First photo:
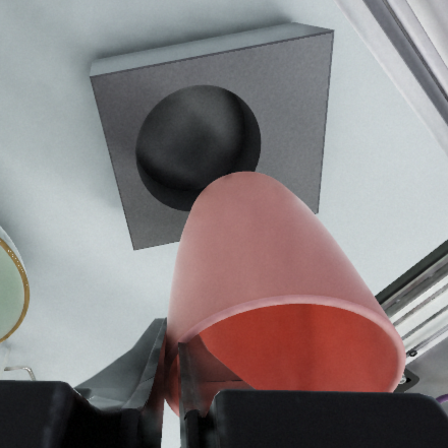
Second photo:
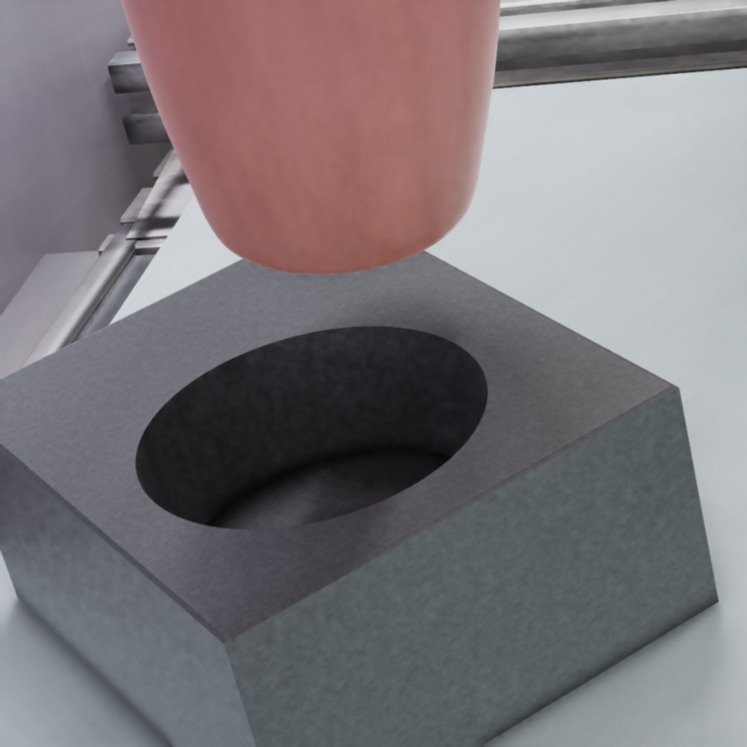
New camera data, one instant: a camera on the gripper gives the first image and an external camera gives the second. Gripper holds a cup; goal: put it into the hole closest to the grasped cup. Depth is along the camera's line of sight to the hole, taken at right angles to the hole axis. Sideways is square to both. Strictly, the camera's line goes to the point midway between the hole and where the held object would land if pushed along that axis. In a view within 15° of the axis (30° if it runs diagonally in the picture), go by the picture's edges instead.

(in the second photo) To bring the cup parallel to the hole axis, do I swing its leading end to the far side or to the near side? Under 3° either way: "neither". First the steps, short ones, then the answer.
If it were straight, the cup would be seen about 64° from end-on
It's seen about 57° from end-on
Its tail end leans 64 - 57 = 7° to the near side, so its leading end points to the far side
So: Near side

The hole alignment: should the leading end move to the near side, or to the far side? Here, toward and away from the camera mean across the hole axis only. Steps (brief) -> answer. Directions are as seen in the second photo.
The second photo: leading end at [341, 201], hole at [310, 422]
The first photo: leading end at [240, 217], hole at [199, 154]
Let g be the gap along the axis, d the offset away from the second photo's camera, and s the offset to the right in the second photo
s ≈ 17.3 mm
In the second photo it looks 40.8 mm out along the axis: 0.86 g + 0.51 d - 0.01 s = 40.8
In the first photo it looks 3.4 mm across the axis (right is positive): 0.69 d - 0.72 s = 3.4
Solving: g = 34.0 mm, d = 23.0 mm
So: Near side

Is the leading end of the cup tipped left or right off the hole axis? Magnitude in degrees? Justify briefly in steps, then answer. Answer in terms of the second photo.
Leading end at [341, 201]
30 mm back along its center line: [324, 72]
If it were straight, that would be at [307, 66]
The difference has a component of 14.5 px right
At about 5.18 px/mm, that's 14.5 / 5.18 = 2.8 mm
Its tail end leans asin(2.8 / 30) = 5° that way, so its leading end points left
So: Left, 5°
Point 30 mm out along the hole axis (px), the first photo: [210, 174]
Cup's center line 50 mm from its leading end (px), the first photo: [254, 276]
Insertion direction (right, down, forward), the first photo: [-0.14, -0.59, 0.79]
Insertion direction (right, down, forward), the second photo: [0.22, 0.84, 0.50]
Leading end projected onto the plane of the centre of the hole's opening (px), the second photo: [378, 345]
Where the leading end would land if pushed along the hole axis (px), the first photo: [225, 190]
